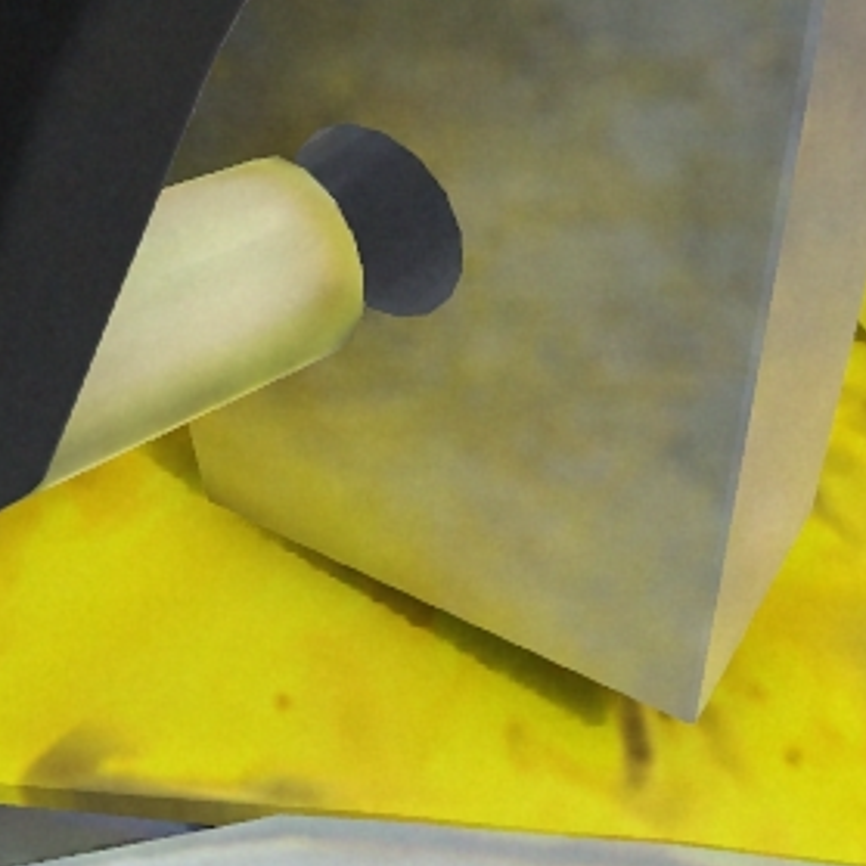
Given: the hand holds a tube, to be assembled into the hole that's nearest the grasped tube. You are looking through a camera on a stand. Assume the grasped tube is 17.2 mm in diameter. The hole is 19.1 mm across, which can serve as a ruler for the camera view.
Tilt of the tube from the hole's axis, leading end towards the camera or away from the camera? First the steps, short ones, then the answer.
If it were straight, the tube would be seen about 51° from end-on
It's seen about 56° from end-on
Its back end leans 56 - 51 = 5° away from the camera, so its leading end points towards the camera
Answer: towards
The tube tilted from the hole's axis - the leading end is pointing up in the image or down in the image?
down
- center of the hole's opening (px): (374, 225)
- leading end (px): (301, 255)
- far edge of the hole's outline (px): (319, 265)
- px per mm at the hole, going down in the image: 11.1
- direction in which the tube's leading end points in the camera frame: [0.68, -0.41, 0.61]
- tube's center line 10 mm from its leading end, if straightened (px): (223, 312)
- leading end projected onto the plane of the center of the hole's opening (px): (363, 210)
